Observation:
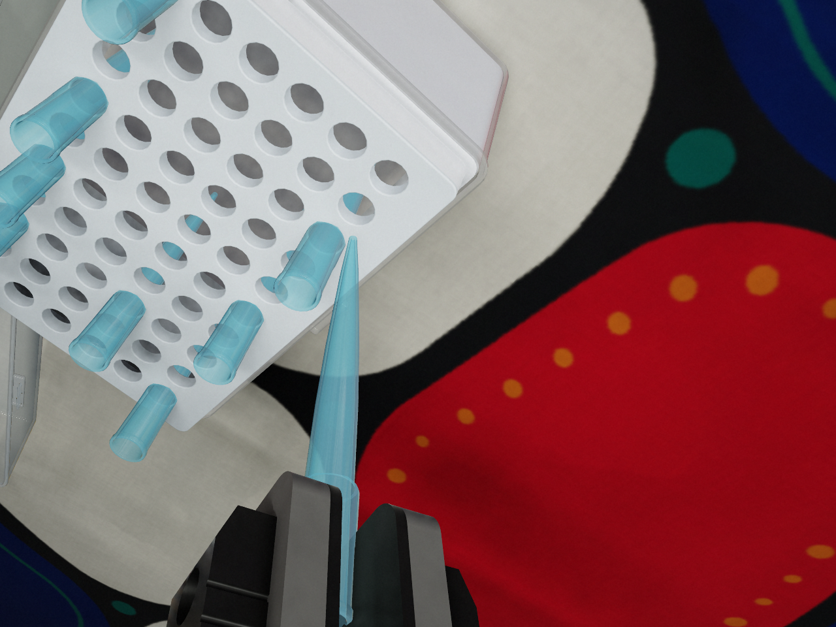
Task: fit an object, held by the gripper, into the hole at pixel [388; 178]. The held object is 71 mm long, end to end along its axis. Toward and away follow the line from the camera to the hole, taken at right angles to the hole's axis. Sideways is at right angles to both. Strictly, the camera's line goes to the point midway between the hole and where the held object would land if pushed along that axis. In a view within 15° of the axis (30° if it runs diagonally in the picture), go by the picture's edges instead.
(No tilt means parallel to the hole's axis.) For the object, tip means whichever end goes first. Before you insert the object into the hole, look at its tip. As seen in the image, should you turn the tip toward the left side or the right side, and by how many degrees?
The right side, 14 degrees
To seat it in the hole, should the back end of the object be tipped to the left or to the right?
left
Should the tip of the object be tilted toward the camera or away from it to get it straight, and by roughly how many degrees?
Away from the camera, 4°
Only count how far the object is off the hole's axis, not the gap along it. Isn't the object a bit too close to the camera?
No
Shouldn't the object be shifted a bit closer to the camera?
Yes
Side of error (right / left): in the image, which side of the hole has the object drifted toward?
Left
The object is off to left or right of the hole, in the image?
Left
